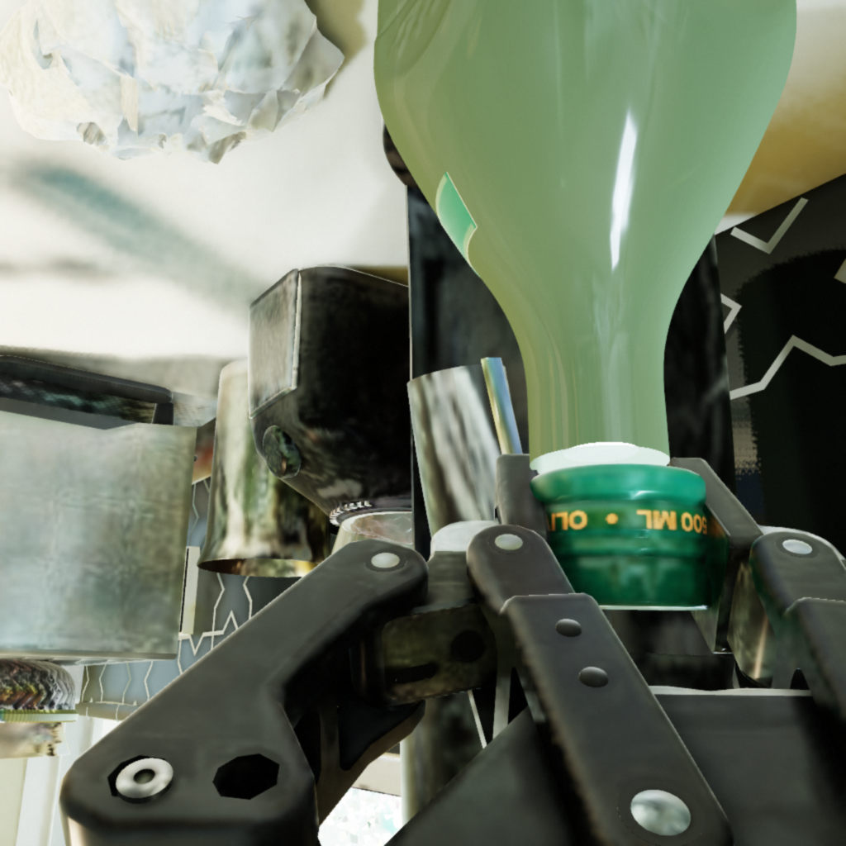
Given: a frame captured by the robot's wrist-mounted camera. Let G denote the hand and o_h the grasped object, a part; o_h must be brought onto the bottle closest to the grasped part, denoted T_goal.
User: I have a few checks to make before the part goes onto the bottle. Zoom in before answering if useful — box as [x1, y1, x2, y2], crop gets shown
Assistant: [400, 340, 740, 680]
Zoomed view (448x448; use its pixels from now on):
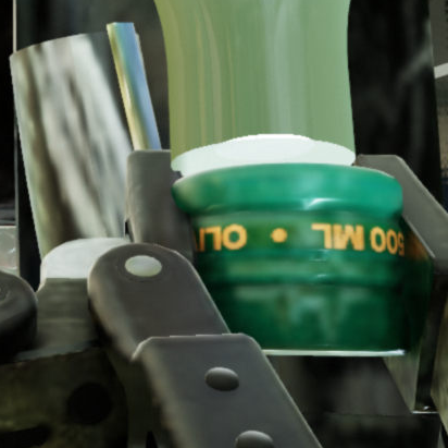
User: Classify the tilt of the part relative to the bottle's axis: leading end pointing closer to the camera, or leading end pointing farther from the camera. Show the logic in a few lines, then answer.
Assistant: If it were straight, the part would be seen about 77° from end-on
It's seen about 80° from end-on
Its tail end leans 80 - 77 = 3° farther from the camera, so its leading end points closer to the camera
Final answer: closer
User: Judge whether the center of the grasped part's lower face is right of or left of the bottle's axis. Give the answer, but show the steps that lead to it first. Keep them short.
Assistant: Leading end at (283, 181), bottle at (261, 163)
Gap along the axis ≈ 2.8 mm
Pushed straight on, it lands at (281, 162)
Its miss has a component of 20.2 px right
Scale that way ≈ 7.34 px/mm
Offset = 20.2 / 7.34 = 2.8 mm
Final answer: right
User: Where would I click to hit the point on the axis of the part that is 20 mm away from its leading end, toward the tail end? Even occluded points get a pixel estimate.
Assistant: (288, 329)
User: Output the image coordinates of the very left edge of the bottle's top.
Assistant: (170, 167)
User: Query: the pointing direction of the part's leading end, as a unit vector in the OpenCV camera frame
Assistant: [0.02, -0.97, 0.23]
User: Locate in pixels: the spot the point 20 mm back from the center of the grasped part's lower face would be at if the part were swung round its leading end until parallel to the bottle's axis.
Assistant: (292, 328)
